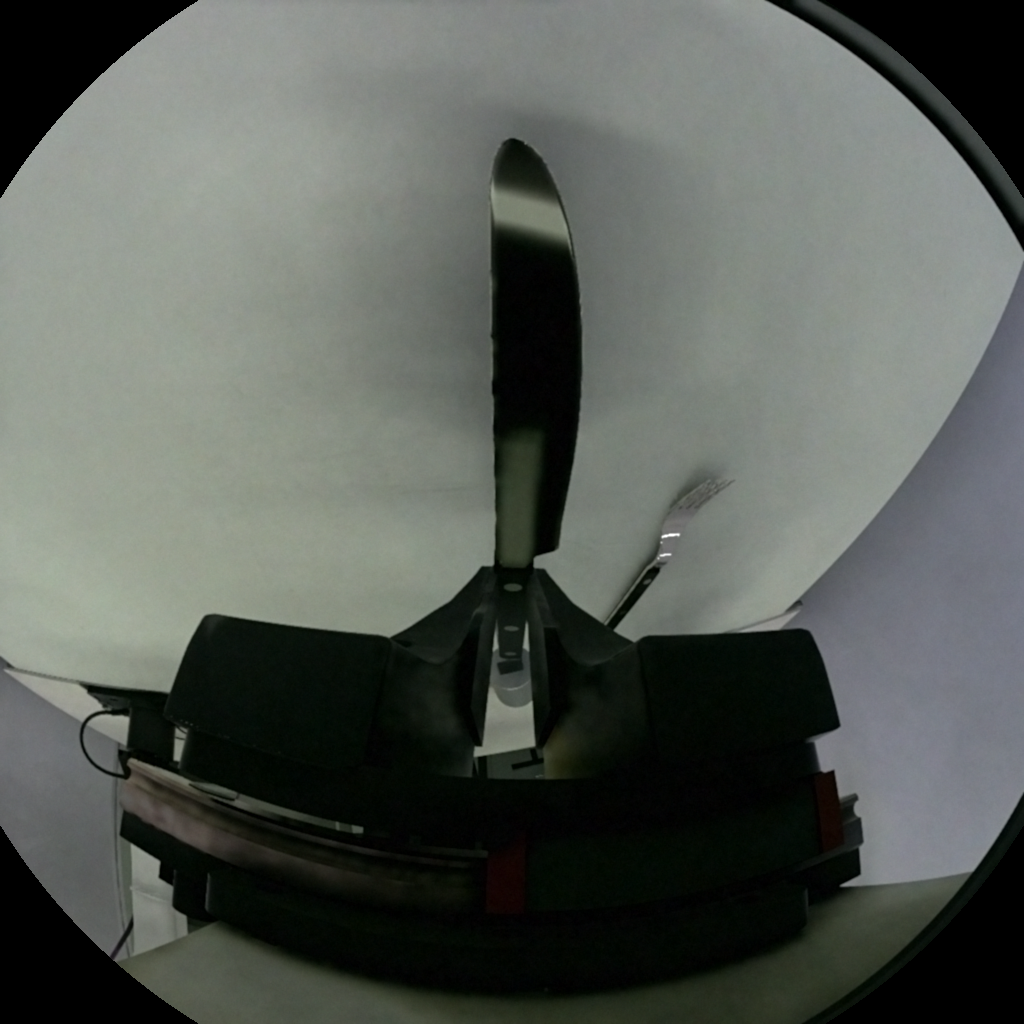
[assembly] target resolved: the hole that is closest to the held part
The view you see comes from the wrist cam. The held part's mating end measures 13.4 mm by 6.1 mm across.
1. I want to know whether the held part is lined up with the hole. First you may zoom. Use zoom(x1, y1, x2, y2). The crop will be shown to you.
zoom(460, 590, 560, 690)
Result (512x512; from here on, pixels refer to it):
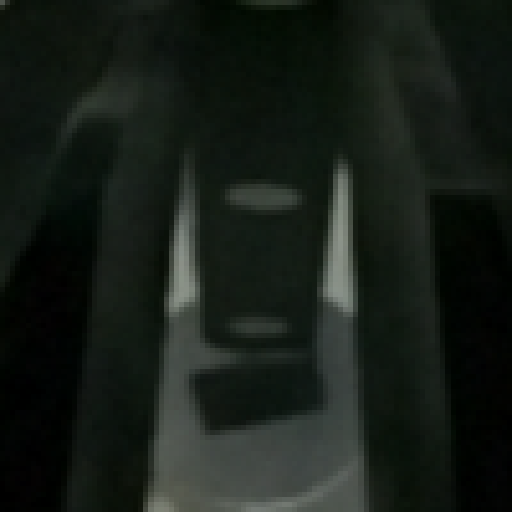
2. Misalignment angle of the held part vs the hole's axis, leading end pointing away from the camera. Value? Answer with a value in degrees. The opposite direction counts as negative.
8
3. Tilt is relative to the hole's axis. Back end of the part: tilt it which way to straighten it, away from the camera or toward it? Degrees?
Away from the camera, 8°
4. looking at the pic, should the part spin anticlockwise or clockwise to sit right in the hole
anticlockwise
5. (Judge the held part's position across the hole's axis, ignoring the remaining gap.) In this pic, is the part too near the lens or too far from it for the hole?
Too far
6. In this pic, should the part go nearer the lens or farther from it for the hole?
Nearer
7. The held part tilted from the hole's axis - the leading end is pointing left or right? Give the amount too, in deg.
Left, 4°
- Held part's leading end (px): (258, 332)
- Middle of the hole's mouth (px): (257, 390)
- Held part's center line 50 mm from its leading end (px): (265, 196)
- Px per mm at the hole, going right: 8.8
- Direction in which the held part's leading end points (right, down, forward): [-0.02, 0.56, 0.83]
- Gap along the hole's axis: 2.2 mm
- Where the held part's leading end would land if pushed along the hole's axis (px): (260, 339)
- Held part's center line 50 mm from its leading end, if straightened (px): (211, 141)
